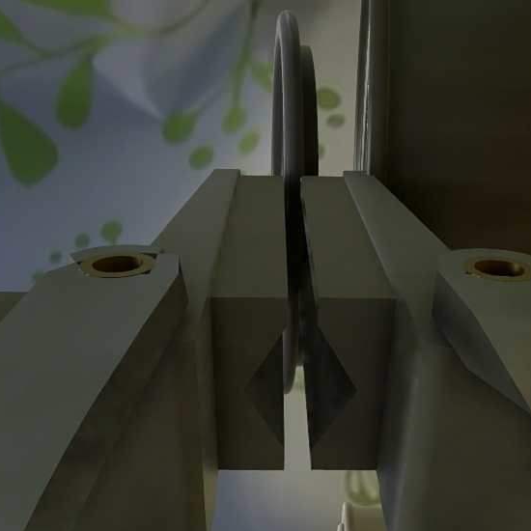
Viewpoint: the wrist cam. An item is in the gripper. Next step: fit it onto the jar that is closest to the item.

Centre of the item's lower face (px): (302, 215)
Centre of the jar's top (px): (357, 187)
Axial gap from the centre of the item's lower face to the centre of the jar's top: 13.3 mm
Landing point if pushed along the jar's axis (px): (357, 215)

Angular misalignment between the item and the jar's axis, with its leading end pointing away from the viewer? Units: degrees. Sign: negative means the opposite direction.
8

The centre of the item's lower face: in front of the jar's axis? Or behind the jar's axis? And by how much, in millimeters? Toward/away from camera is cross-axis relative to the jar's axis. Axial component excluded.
Hard to tell from this view: somewhere between 17.0 mm in front and 11.0 mm behind. I'd look again from closer, or from another side.

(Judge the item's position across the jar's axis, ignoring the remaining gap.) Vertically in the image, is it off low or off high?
Low
